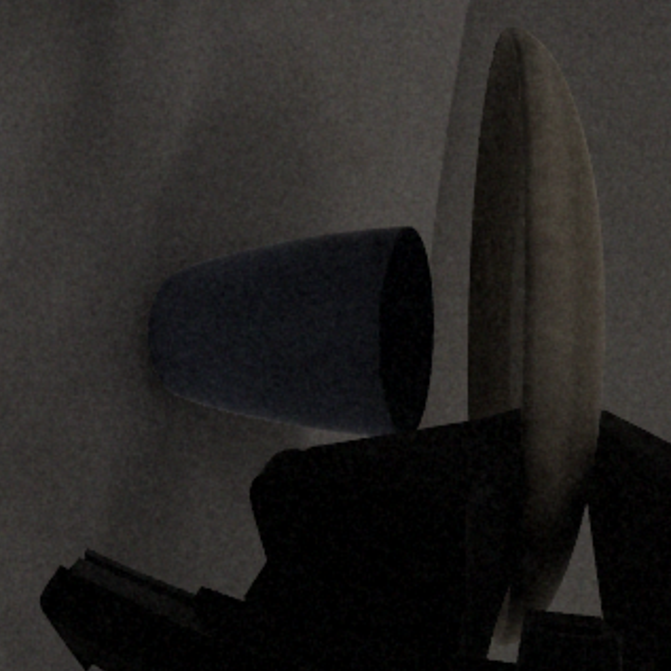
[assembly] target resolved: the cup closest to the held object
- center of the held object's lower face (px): (480, 333)
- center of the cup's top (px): (410, 332)
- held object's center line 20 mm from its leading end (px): (539, 334)
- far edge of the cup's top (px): (433, 333)
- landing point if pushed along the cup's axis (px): (400, 332)
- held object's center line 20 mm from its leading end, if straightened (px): (540, 334)
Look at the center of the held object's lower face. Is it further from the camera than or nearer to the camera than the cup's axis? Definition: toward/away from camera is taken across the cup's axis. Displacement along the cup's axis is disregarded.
nearer
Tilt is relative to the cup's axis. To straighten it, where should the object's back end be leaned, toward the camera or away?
It should be leaned toward the camera.
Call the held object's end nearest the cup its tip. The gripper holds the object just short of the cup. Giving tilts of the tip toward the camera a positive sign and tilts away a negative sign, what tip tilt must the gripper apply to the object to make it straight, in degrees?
-11°
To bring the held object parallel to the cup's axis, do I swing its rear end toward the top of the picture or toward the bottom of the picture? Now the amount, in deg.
0°
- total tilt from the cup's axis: 11°
